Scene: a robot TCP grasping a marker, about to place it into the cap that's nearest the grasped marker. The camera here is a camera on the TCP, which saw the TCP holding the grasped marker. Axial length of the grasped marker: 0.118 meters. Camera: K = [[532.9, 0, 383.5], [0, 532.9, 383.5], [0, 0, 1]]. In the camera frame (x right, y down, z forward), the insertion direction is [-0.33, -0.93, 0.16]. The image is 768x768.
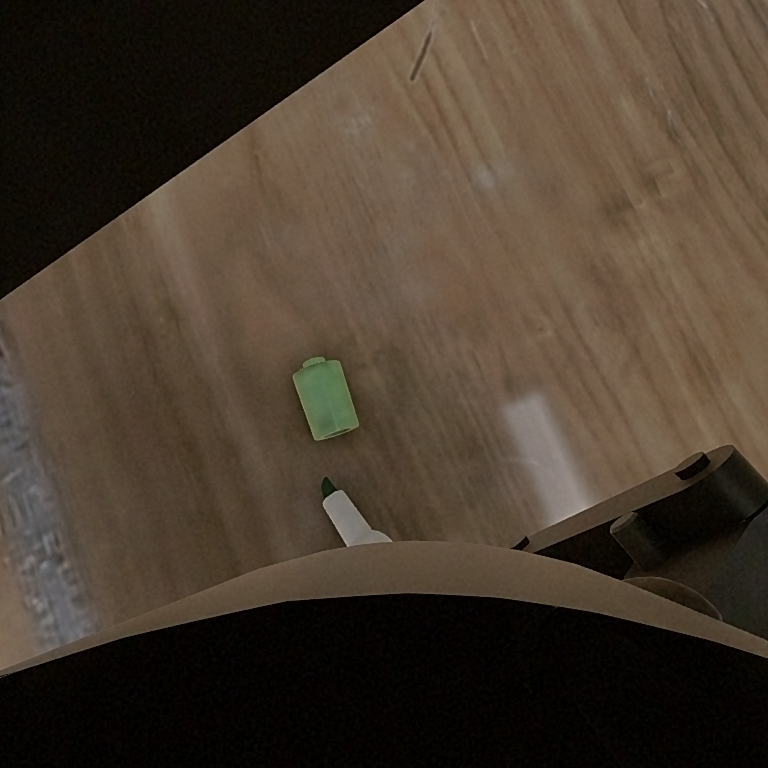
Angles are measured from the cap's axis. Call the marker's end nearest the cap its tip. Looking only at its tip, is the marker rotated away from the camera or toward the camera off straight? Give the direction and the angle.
Away from the camera, 16°
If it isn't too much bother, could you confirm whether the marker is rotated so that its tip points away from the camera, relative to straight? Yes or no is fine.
Yes
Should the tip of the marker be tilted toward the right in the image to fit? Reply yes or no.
yes
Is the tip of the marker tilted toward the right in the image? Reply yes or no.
no
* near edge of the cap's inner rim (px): x=337, y=431
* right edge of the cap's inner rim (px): x=350, y=428
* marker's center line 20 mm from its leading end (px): x=356, y=529
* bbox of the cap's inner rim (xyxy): [323, 428, 350, 437]
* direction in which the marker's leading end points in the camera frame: [-0.57, -0.73, 0.37]
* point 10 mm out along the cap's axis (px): x=346, y=461
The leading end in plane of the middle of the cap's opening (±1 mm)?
no
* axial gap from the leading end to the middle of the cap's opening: 13.0 mm
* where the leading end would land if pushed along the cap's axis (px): x=311, y=441
